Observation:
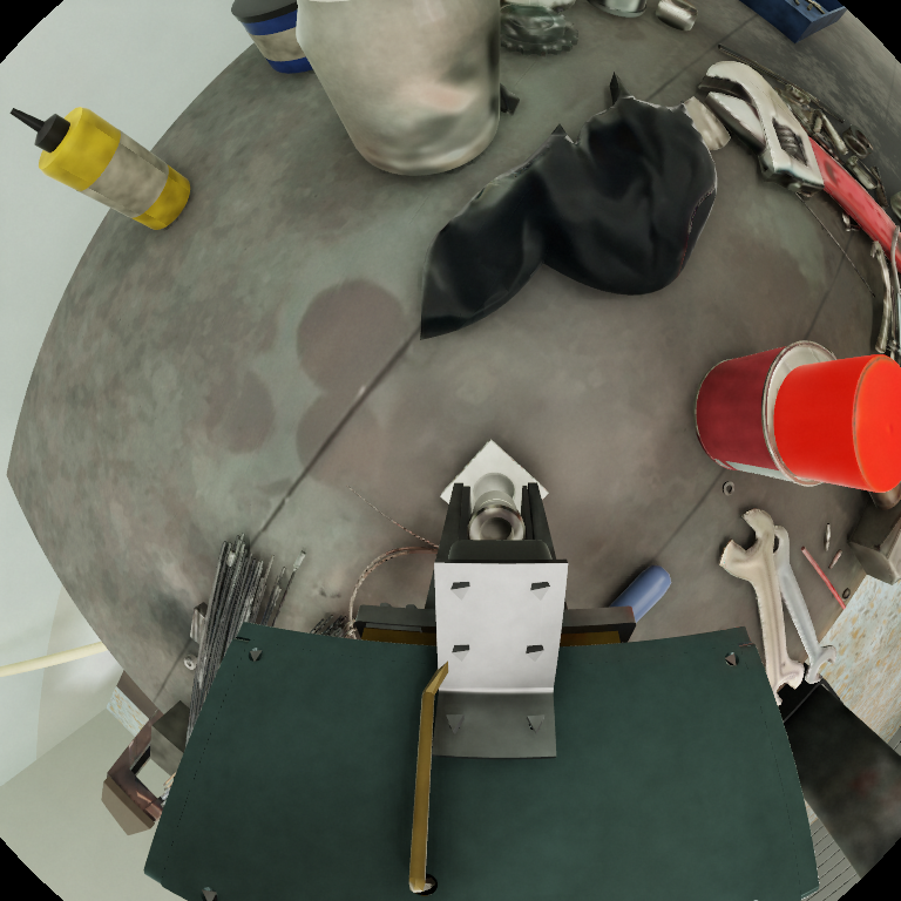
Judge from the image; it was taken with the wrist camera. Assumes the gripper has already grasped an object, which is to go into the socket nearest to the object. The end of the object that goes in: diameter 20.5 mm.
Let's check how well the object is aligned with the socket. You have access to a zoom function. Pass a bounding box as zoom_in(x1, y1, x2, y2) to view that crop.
zoom_in(420, 440, 550, 570)
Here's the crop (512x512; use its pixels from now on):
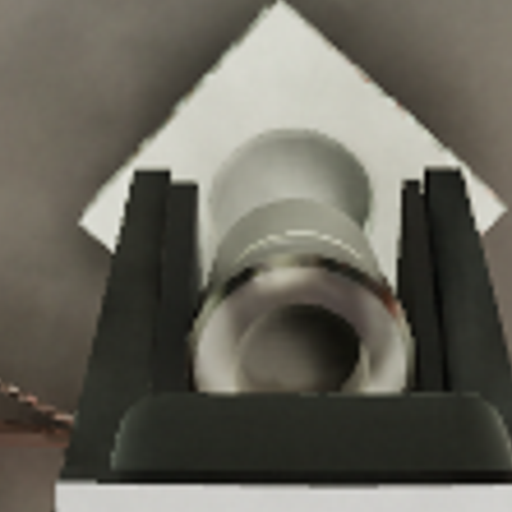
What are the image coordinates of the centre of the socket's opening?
[291, 211]
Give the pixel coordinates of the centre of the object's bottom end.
[295, 282]
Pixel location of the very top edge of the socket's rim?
[292, 126]
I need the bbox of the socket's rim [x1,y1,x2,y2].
[206, 127, 375, 292]
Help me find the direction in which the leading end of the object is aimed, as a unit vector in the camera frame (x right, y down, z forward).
[0.09, -0.03, 1.00]
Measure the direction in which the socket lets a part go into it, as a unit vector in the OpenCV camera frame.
[0.09, -0.07, 0.99]
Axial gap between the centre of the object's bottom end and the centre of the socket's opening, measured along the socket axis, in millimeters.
Hard to tell when looking along the axis: roughly 15 to 38 mm. A look from the side would help.
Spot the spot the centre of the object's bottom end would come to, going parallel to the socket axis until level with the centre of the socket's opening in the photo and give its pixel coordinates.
[292, 235]
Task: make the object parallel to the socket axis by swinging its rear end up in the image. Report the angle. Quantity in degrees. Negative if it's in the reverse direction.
-2.0
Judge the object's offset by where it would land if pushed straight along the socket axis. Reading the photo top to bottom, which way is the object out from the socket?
Toward the bottom
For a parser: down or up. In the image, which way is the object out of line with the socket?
down
